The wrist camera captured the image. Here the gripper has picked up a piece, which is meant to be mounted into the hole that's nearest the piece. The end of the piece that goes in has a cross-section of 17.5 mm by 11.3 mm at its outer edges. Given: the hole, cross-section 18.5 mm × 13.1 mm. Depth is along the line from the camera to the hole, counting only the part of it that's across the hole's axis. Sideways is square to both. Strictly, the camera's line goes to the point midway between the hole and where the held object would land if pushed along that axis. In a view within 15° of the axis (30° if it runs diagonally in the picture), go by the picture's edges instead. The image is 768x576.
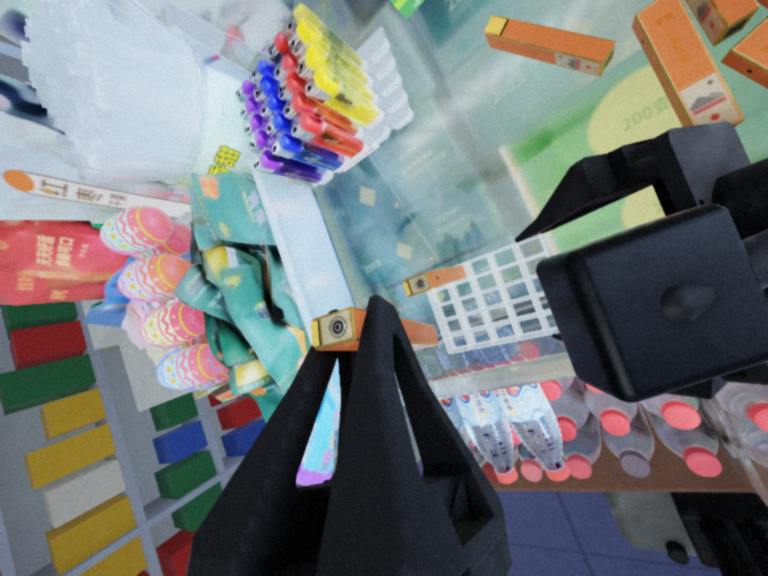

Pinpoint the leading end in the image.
(423, 338)
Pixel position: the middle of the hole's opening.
(466, 307)
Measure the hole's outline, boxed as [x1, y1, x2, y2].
[453, 296, 479, 317]
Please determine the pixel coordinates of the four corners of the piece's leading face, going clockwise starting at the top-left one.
(407, 332), (435, 325), (439, 345), (411, 351)
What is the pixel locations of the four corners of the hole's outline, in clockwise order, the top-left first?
(453, 302), (474, 296), (479, 311), (458, 317)
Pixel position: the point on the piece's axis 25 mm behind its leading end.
(404, 336)
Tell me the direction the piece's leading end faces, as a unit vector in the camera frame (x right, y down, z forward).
[0.49, 0.19, 0.85]
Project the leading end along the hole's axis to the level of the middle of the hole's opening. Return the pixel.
(467, 310)
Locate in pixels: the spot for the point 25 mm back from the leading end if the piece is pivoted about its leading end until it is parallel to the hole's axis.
(401, 351)
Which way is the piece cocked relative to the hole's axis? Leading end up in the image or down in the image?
down
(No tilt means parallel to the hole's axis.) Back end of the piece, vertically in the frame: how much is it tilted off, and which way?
13°, up
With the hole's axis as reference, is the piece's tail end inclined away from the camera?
no
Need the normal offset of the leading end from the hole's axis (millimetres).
3.0
